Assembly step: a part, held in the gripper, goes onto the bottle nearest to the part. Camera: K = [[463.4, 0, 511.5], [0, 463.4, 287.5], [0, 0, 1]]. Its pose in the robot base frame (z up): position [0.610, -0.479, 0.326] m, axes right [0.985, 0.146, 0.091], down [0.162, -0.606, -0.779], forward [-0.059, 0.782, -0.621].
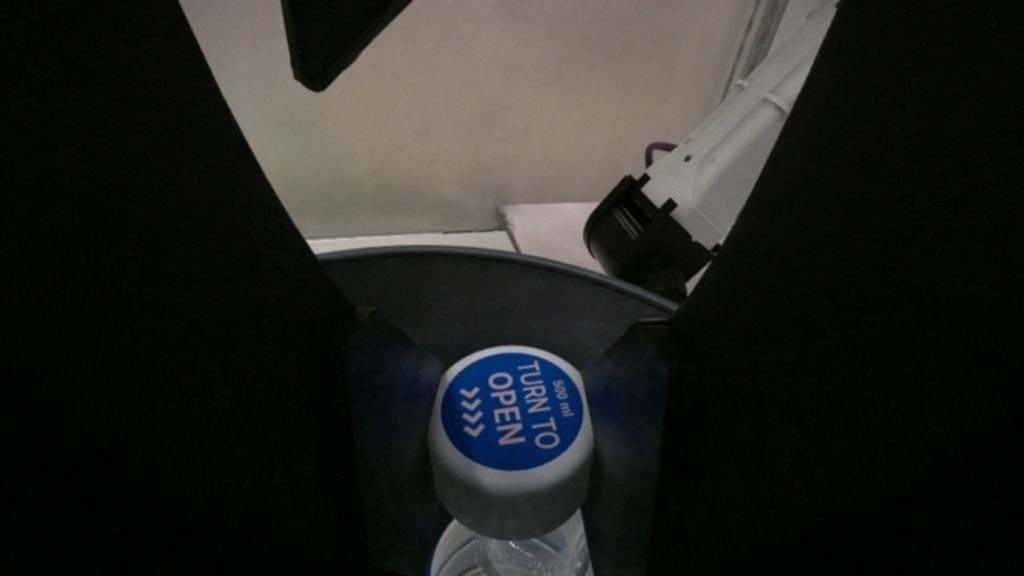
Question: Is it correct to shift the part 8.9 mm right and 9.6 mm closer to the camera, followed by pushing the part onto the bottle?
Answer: No. That move goes the wrong way. Tilt the part's upper end 5° right, pivoting on its leading end. Shift the part 8.9 mm right and 9.6 mm farther from the camera. Then slide it straight on.

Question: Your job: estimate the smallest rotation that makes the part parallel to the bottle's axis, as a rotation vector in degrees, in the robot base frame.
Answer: [-1, 5, 0]

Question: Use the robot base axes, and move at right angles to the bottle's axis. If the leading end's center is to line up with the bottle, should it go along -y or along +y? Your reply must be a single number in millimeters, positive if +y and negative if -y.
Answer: 8.8

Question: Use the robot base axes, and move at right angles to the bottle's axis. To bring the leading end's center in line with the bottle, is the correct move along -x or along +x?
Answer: +x

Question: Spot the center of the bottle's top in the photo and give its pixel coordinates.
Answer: (543, 506)

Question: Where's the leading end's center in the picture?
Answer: (512, 457)

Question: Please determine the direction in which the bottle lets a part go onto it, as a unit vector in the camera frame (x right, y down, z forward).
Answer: [-0.09, 0.78, 0.62]

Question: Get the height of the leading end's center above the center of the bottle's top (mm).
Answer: 33.7

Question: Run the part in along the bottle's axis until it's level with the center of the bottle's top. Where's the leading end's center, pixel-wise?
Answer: (499, 534)
